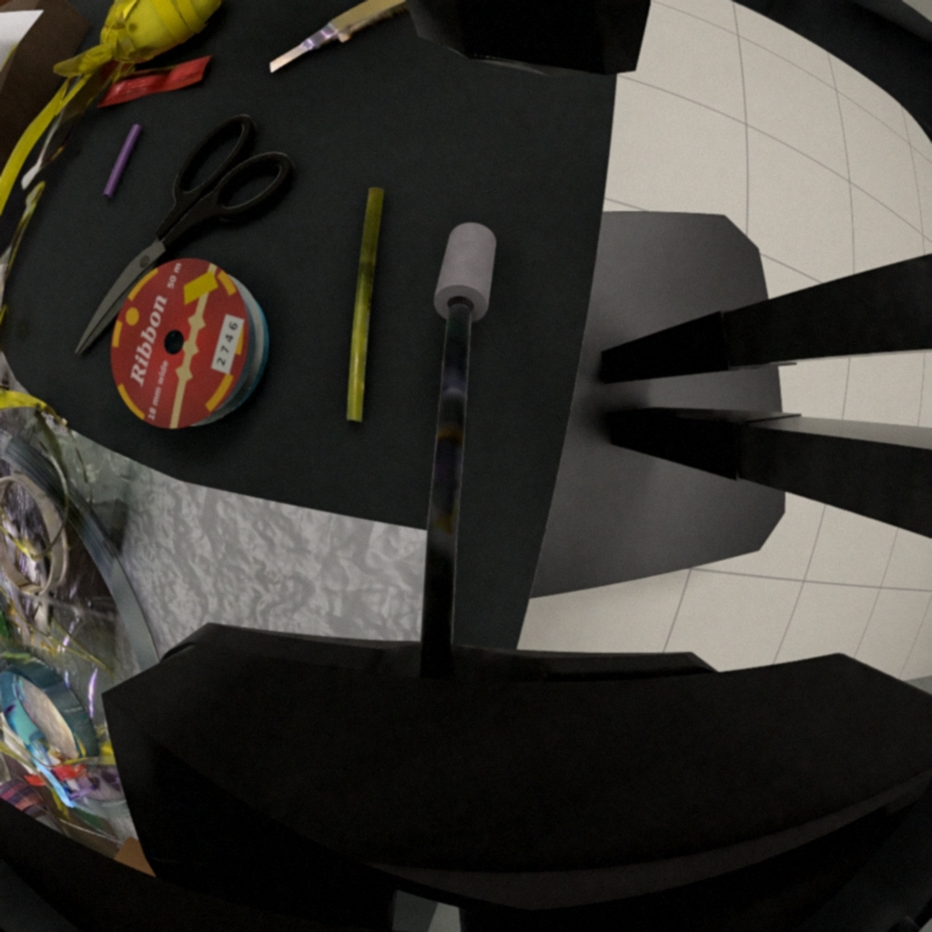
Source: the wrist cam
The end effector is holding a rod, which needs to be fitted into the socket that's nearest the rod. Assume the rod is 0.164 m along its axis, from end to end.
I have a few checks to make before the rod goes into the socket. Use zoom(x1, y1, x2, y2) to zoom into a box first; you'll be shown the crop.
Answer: zoom(410, 270, 520, 380)
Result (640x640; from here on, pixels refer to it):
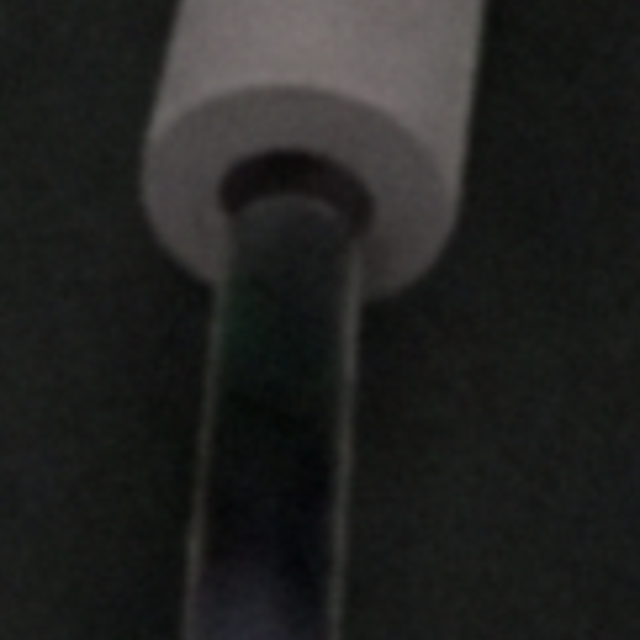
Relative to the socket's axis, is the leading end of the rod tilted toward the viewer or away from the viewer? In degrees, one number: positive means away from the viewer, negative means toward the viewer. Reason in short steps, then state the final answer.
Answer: Leading end at [292, 225]
20 mm back along its center line: [271, 497]
If it were straight, that would be at [245, 481]
The difference has a component of 13.0 px away from the viewer
At about 12.14 px/mm, that's 13.0 / 12.14 = 1.1 mm
Its tail end leans asin(1.1 / 20) = 3° that way, so its leading end points toward the viewer
=> -3
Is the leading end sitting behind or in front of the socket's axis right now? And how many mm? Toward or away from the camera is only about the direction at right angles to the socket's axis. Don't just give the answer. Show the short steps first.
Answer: Leading end at [292, 225], socket at [296, 201]
Gap along the axis ≈ 1.6 mm
Pushed straight in, it lands at [295, 207]
Its miss has a component of 6.3 px away from the viewer
Scale that way ≈ 12.35 px/mm
Offset = 6.3 / 12.35 = 0.5 mm
=> 0.5 mm behind
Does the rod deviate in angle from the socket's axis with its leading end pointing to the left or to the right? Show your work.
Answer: Leading end at [292, 225]
20 mm back along its center line: [271, 497]
If it were straight, that would be at [245, 481]
The difference has a component of 28.3 px to the right
At about 18.8 px/mm, that's 28.3 / 18.8 = 1.5 mm
Its tail end leans asin(1.5 / 20) = 4° that way, so its leading end points to the left
=> left
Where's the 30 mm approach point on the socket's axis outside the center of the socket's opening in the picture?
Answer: [224, 596]
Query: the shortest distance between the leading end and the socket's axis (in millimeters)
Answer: 0.5
